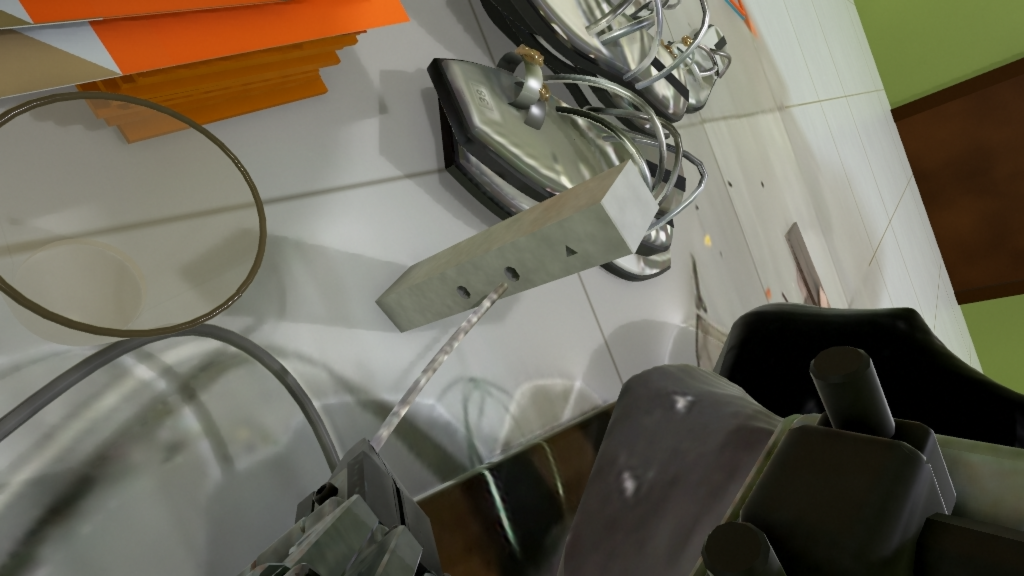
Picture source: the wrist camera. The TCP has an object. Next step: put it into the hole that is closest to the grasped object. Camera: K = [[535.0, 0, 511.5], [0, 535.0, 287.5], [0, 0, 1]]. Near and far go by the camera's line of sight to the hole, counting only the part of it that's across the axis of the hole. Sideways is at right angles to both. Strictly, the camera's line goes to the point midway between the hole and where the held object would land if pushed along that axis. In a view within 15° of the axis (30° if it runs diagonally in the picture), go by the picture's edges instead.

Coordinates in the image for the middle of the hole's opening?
(511, 274)
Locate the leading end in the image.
(504, 285)
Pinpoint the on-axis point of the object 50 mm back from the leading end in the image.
(438, 370)
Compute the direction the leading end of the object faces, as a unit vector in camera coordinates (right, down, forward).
[0.45, -0.60, 0.66]
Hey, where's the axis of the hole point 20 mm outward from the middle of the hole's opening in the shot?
(489, 302)
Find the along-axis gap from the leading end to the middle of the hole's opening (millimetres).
10.0 mm
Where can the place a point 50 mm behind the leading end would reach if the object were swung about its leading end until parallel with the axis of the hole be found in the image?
(438, 369)
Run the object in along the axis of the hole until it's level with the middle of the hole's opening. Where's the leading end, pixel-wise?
(515, 271)
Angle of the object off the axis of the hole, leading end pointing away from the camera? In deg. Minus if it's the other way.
-1
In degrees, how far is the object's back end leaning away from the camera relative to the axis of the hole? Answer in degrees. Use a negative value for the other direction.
1
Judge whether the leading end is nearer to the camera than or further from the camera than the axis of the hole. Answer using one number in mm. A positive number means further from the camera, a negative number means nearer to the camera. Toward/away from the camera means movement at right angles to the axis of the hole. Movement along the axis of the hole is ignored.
-2.7
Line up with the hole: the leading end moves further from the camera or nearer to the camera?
further
